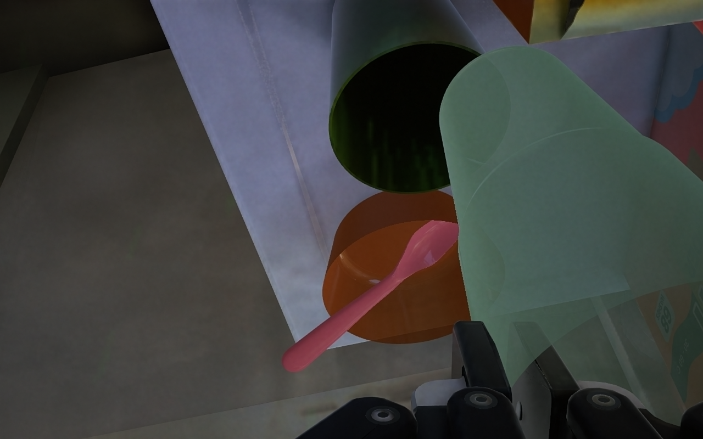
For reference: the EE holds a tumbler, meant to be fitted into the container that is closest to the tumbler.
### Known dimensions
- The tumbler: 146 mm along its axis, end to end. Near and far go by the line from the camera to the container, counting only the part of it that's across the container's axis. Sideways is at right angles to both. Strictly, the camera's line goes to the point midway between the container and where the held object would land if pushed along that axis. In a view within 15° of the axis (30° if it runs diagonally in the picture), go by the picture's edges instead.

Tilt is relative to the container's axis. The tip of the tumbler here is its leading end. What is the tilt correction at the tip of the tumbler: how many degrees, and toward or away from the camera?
6.9° toward the camera

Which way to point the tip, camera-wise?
Toward the camera.

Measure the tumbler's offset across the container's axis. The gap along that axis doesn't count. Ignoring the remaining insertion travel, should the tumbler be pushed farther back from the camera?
Yes.

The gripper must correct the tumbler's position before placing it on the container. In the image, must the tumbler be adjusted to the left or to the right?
To the left
